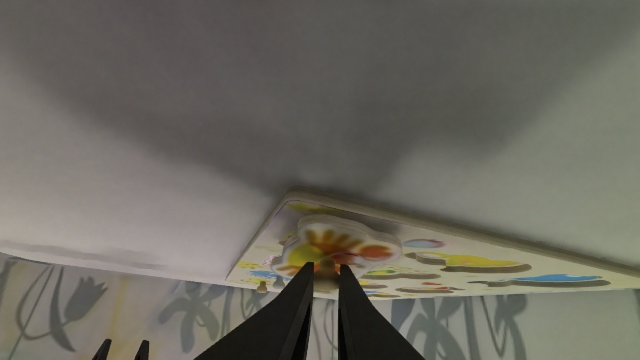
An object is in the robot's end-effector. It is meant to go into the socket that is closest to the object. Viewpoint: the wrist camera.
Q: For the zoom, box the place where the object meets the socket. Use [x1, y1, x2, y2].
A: [210, 130, 440, 360]
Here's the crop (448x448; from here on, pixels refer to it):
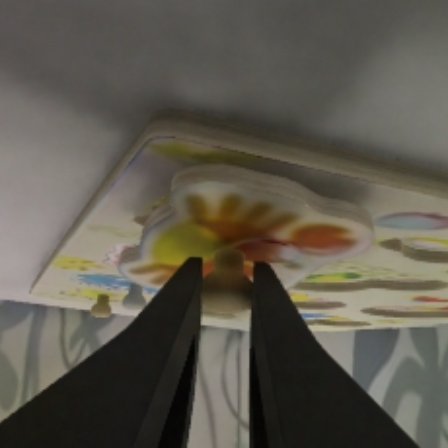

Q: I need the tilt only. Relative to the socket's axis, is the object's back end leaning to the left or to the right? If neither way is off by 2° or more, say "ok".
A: ok

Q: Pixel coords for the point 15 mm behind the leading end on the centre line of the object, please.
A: (231, 310)

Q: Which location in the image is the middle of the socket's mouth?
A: (238, 217)

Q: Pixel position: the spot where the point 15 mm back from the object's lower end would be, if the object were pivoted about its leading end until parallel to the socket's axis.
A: (230, 313)

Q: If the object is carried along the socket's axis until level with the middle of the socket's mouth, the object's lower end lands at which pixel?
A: (239, 202)

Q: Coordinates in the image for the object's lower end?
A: (236, 242)

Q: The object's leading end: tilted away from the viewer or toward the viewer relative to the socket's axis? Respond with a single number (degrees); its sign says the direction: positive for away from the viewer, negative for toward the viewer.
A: 13

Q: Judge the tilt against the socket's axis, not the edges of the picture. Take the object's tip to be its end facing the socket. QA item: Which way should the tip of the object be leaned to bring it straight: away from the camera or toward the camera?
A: The tip should be leaned 13° toward the camera.

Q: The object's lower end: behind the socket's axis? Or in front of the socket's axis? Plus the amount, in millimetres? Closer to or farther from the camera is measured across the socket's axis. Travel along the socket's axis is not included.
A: In front, 13.6 mm

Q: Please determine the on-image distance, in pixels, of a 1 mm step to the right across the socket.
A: 3.9

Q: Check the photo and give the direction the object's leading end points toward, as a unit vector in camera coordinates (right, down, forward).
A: [0.09, -0.76, 0.64]

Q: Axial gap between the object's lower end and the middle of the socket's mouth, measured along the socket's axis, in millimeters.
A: 9.1 mm
